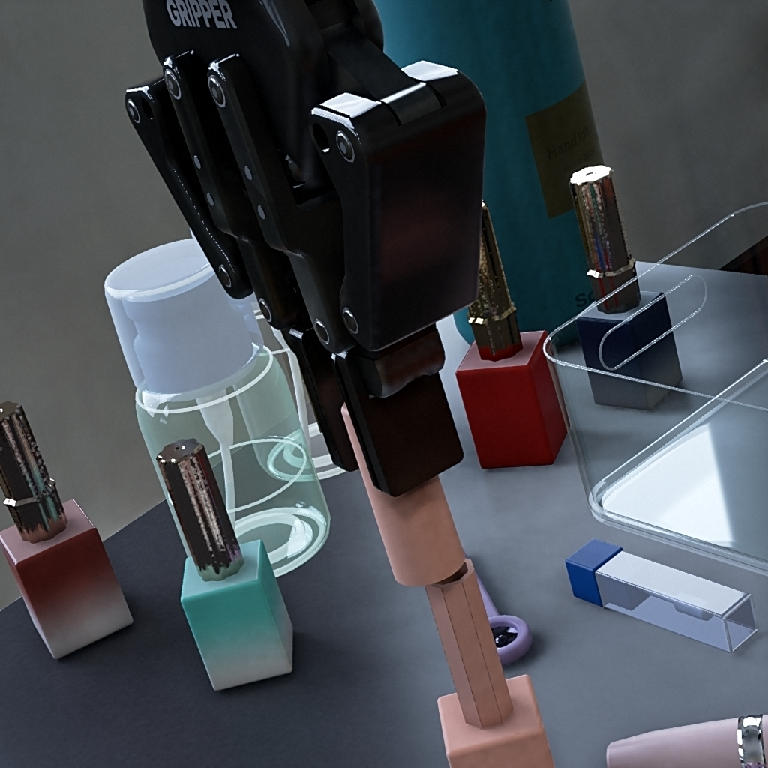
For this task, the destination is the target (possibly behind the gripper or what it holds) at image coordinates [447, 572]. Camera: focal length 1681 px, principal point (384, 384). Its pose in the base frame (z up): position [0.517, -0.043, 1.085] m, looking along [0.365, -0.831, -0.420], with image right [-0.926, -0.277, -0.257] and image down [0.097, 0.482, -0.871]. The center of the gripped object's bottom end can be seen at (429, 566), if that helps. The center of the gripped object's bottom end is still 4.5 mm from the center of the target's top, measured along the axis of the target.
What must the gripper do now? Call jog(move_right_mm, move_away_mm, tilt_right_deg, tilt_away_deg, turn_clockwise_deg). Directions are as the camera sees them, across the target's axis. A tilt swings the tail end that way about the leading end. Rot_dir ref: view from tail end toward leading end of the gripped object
jog(3.8, 2.3, 1, -3, 0)
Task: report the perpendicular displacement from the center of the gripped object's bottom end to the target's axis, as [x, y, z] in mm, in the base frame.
[-2.6, -3.6, 0.0]
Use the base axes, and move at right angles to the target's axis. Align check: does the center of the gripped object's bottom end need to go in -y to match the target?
Yes
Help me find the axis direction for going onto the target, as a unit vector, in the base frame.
[0.00, 0.00, -1.00]
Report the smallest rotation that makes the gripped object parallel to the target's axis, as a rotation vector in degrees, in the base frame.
[-3, -3, 0]
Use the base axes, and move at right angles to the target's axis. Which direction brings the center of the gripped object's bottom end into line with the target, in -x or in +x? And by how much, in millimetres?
-x, 2.6 mm
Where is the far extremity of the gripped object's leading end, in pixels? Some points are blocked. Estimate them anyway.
(424, 550)
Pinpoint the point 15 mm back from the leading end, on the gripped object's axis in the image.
(412, 513)
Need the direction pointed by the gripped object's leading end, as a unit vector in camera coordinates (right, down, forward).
[0.28, 0.89, 0.37]
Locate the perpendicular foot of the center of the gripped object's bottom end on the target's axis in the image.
(443, 557)
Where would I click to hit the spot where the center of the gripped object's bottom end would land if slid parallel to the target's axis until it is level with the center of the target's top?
(434, 581)
